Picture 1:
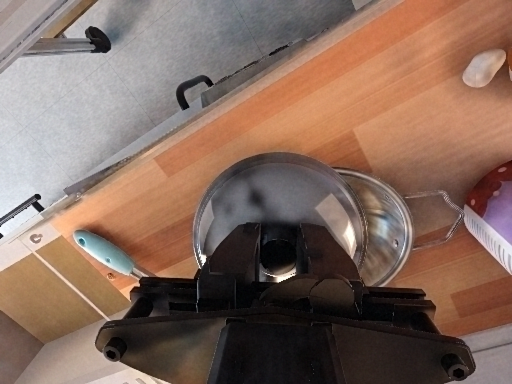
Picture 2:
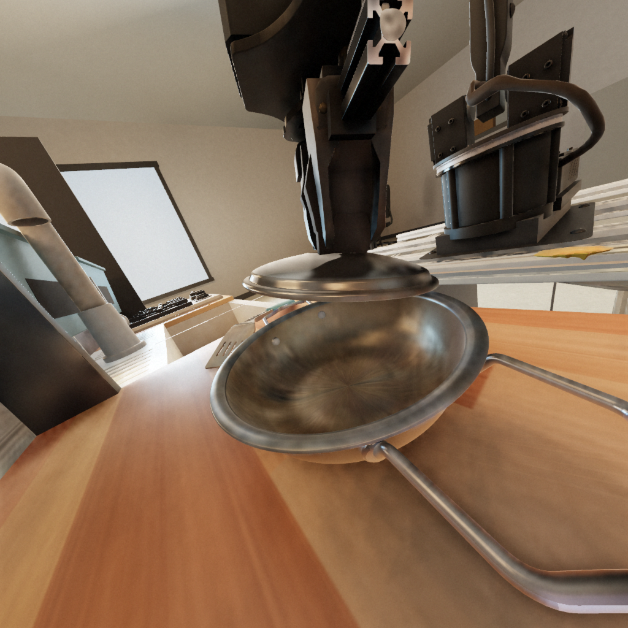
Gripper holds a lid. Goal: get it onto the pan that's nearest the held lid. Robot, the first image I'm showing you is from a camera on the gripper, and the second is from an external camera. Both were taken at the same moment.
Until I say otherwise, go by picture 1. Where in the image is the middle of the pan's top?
(325, 245)
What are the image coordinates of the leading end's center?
(278, 239)
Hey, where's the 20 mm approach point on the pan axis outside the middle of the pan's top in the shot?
(330, 269)
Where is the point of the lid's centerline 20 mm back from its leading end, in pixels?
(278, 254)
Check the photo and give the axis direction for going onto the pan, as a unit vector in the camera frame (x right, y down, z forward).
[0.09, -0.45, 0.89]
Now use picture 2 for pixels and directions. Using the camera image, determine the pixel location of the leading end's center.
(335, 279)
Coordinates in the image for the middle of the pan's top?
(331, 331)
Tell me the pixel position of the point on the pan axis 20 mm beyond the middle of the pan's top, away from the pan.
(316, 284)
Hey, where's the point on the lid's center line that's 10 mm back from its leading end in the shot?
(336, 259)
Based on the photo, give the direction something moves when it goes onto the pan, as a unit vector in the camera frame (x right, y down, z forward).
[0.30, 0.90, 0.33]
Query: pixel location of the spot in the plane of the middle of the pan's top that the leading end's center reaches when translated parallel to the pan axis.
(342, 304)
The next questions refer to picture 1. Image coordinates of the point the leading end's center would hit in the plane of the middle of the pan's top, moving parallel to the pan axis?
(279, 224)
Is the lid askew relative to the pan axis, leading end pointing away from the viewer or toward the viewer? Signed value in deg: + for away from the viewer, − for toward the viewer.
16
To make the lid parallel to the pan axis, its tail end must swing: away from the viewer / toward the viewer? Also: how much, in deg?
Away, 16°
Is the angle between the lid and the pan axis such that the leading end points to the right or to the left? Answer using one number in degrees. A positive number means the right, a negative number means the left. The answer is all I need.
-3
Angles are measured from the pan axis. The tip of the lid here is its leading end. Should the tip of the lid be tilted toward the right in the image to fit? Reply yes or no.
yes
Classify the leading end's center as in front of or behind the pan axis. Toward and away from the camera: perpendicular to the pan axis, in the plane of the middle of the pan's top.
In front
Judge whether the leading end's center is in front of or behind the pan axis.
In front
